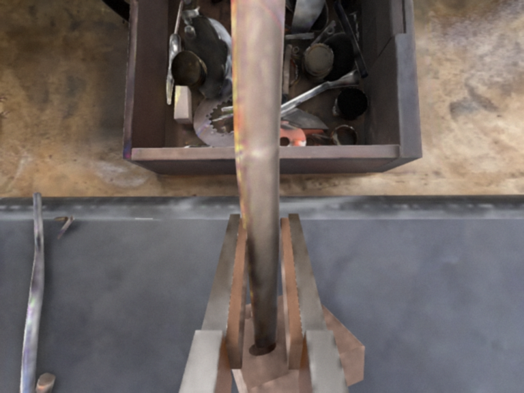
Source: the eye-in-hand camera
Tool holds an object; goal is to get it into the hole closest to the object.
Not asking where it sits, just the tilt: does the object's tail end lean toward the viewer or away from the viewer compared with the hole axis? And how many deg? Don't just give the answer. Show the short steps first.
If it were straight, the object would be seen about 48° from end-on
It's seen about 38° from end-on
Its tail end leans 48 - 38 = 10° toward the viewer, so its leading end points away from the viewer
Answer: Toward, 10 degrees
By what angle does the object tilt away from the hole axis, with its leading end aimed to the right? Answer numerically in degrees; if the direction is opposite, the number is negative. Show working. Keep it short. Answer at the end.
Leading end at (265, 343)
50 mm back along its center line: (264, 253)
If it were straight, that would be at (260, 242)
The difference has a component of 3.1 px to the right
At about 2.46 px/mm, that's 3.1 / 2.46 = 1.3 mm
Its tail end leans asin(1.3 / 50) = 1° that way, so its leading end points to the left
Answer: -1
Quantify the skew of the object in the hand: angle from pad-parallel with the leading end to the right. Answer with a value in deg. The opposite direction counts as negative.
0
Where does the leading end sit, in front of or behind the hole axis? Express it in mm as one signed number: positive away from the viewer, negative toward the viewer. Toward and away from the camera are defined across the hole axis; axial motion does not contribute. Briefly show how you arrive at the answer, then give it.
Leading end at (265, 343), hole at (262, 347)
Gap along the axis ≈ 2.8 mm
Pushed straight in, it lands at (266, 348)
Its miss has a component of 0.9 px toward the viewer
Scale that way ≈ 1.66 px/mm
Offset = 0.9 / 1.66 = 0.5 mm
Answer: -0.5
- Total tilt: 11 degrees
